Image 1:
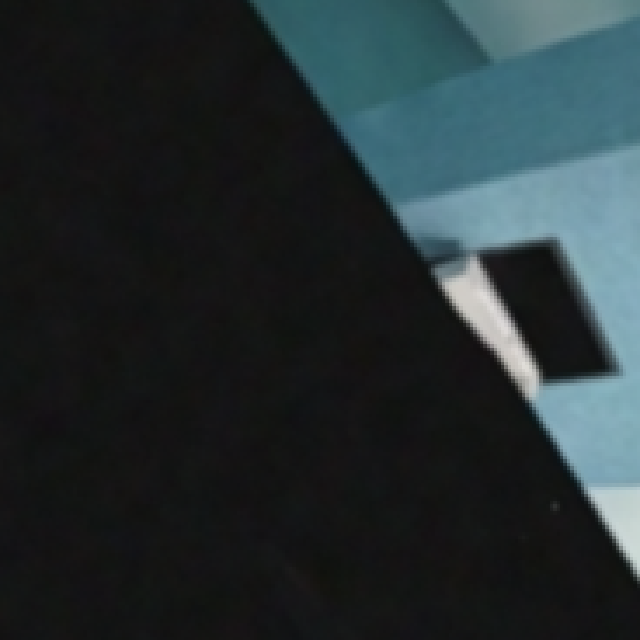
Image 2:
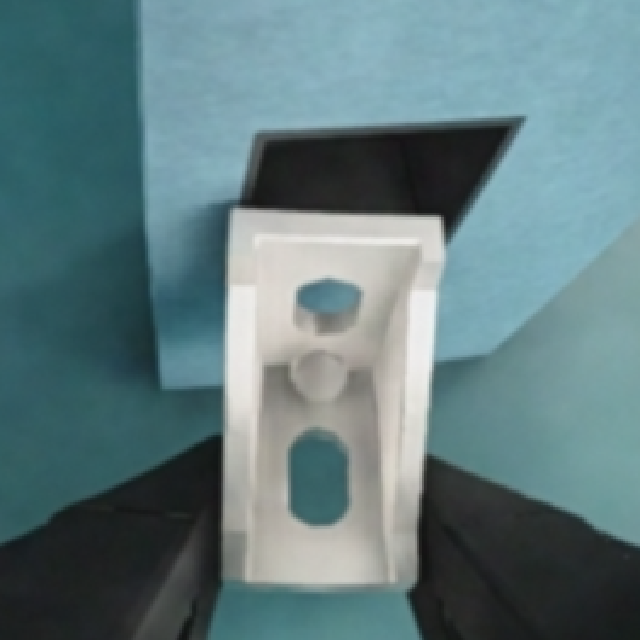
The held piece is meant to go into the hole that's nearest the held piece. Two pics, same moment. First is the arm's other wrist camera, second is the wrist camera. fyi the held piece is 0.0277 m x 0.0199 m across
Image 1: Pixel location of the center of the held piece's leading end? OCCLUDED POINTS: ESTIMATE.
[412, 349]
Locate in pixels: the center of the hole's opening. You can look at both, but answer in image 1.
[474, 328]
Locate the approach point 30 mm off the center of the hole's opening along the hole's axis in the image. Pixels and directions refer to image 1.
[396, 524]
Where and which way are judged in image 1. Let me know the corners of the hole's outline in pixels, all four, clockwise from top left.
[338, 284], [546, 240], [613, 375], [420, 393]
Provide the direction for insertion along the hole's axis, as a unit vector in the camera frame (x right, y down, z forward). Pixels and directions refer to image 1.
[0.39, -0.73, 0.56]
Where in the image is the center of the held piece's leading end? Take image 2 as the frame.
[324, 294]
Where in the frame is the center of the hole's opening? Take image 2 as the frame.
[359, 212]
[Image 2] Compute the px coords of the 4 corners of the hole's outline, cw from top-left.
[257, 140], [519, 124], [429, 259], [233, 277]
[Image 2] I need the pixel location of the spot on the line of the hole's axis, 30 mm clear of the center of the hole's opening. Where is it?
[416, 512]
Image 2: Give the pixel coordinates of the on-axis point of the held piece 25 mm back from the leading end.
[327, 532]
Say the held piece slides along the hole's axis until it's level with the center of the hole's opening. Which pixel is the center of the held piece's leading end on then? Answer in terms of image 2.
[315, 237]
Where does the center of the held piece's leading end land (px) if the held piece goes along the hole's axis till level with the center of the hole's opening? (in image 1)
[427, 314]
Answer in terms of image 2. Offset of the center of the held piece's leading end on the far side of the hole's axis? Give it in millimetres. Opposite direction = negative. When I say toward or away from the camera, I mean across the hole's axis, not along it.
+4.4
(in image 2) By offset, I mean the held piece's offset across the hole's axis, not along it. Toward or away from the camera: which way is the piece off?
Away from the camera
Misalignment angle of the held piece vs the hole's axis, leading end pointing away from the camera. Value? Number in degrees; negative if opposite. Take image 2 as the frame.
+13
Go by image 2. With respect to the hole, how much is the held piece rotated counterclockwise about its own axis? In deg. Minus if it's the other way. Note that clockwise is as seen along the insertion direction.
+4
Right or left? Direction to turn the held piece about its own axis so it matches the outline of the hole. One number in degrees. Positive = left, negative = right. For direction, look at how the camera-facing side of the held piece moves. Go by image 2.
-4
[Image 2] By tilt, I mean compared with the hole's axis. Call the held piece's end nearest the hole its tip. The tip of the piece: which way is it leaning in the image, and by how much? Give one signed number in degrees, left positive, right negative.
-7°
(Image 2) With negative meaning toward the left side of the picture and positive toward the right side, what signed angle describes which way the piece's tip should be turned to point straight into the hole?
-7°
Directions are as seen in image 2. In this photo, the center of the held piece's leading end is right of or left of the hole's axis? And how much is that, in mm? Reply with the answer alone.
Left, 4.8 mm
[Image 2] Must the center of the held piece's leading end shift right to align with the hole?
Yes
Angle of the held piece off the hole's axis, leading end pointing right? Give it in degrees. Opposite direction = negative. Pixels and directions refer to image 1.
-1
